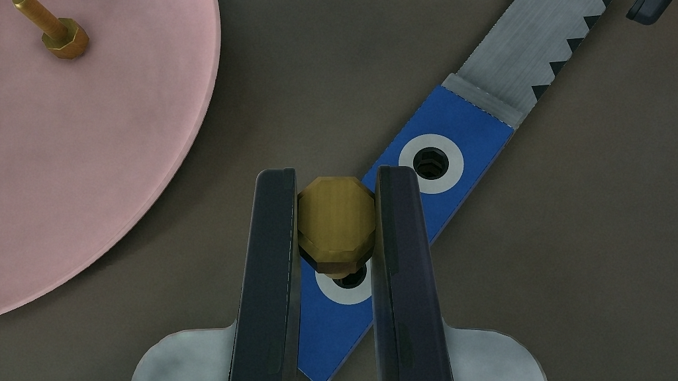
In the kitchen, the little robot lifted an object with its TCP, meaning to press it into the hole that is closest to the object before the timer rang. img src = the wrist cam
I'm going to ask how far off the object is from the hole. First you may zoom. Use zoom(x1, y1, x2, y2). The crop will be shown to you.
zoom(280, 220, 420, 360)
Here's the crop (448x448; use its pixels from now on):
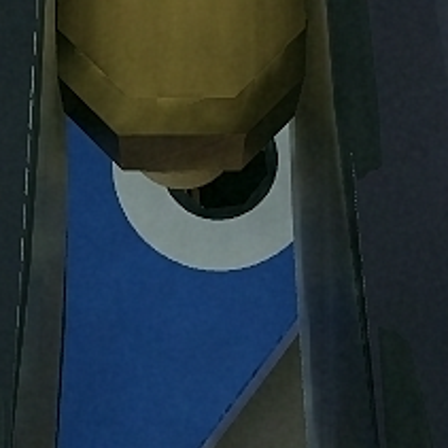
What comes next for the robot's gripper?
Tilt the object's upper end 7° left and 8° down in the image, pivoting on its bottom. Shift the object 0.9 mm left and 3.0 mm up in the image. Then slide it straight in.
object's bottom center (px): [181, 141]
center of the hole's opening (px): [218, 158]
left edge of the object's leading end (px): [130, 140]
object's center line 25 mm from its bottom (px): [181, 19]
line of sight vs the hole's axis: 9°
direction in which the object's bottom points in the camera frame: [0.00, 0.43, 0.90]
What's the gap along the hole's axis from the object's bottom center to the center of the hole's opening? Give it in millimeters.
Hard to tell from nearly end-on: about 27 to 42 mm. A side view would help.
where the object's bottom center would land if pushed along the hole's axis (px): [227, 189]
